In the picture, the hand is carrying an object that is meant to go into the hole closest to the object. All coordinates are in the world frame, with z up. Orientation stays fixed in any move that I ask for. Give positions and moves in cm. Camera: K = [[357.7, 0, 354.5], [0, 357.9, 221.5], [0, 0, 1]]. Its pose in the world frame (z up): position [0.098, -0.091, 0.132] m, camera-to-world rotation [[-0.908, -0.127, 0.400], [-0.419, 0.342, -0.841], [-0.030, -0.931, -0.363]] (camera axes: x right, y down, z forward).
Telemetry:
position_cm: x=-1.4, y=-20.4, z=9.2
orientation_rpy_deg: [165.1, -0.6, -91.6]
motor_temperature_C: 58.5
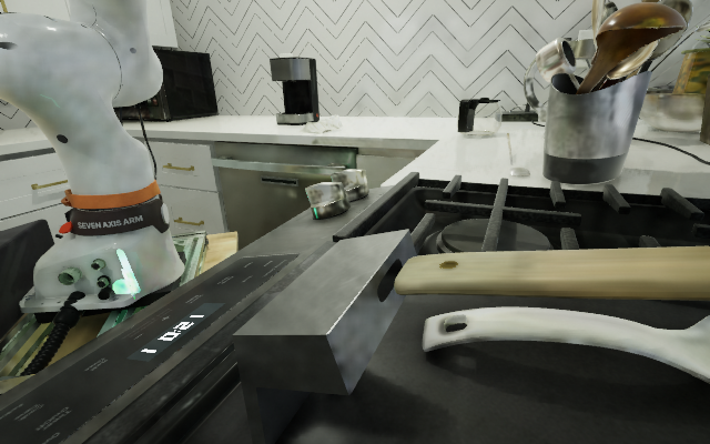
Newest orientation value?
[165.1, -0.6, -91.6]

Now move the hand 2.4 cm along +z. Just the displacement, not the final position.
x=0.0, y=0.0, z=2.4
